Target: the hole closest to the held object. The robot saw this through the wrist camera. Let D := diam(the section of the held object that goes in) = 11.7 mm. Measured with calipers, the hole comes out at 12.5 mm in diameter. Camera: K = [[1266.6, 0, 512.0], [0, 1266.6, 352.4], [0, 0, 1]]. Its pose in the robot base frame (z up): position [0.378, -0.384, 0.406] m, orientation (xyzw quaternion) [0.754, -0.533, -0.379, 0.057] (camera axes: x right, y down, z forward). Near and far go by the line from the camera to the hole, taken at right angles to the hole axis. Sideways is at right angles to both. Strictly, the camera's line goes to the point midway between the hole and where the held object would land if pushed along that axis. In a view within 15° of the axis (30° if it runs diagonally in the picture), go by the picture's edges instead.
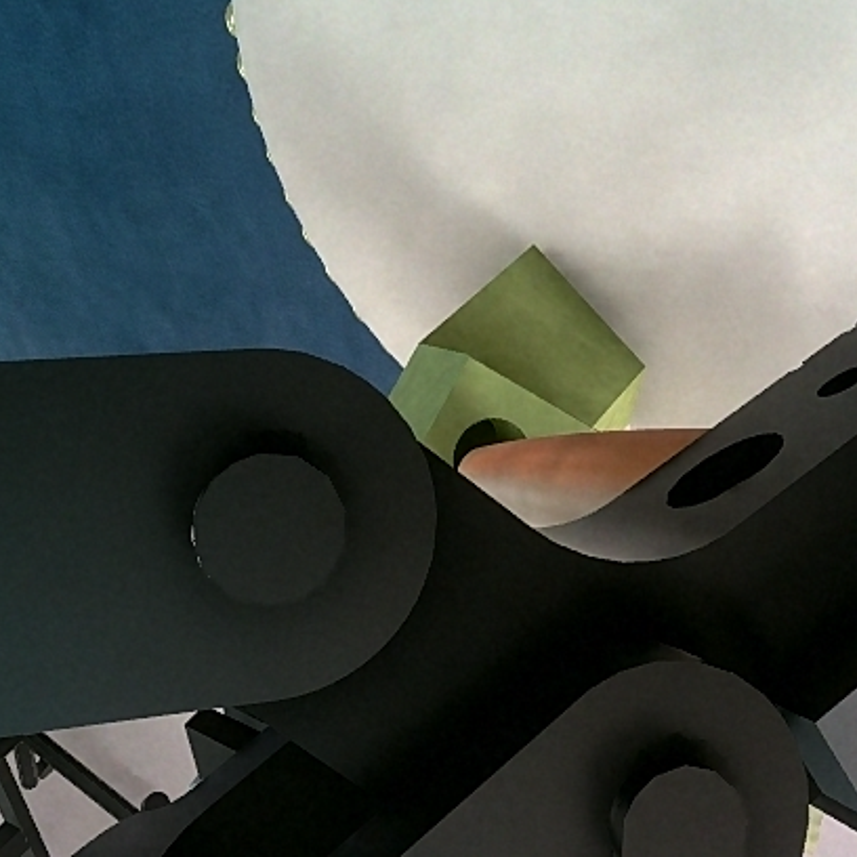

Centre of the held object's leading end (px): (482, 477)
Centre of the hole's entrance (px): (492, 458)
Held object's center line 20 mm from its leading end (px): (528, 483)
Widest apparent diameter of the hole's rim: 82 px
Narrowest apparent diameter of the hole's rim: 76 px
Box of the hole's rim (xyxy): [453, 418, 530, 498]
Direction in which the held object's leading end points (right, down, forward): [-0.33, 0.05, 0.94]
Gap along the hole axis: 2.4 mm
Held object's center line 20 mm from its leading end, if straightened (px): (524, 499)
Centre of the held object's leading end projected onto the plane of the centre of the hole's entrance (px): (478, 474)
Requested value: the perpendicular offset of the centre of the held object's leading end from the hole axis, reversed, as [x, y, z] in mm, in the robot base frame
[1.8, -0.6, -2.6]
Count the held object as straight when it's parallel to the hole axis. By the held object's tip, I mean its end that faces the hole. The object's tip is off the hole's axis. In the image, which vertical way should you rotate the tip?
Up
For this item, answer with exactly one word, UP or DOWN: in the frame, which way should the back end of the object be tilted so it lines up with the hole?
DOWN
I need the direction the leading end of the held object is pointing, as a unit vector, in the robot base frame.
[-0.68, 0.56, -0.47]
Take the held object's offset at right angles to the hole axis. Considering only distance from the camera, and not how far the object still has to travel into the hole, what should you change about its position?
Move it farther from the camera
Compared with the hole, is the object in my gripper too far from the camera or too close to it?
It's too close to the camera.
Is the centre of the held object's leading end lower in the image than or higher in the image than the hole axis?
Lower
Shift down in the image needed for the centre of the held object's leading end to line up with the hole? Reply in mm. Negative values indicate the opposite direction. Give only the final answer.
-3.2
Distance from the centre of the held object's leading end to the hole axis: 3.3 mm
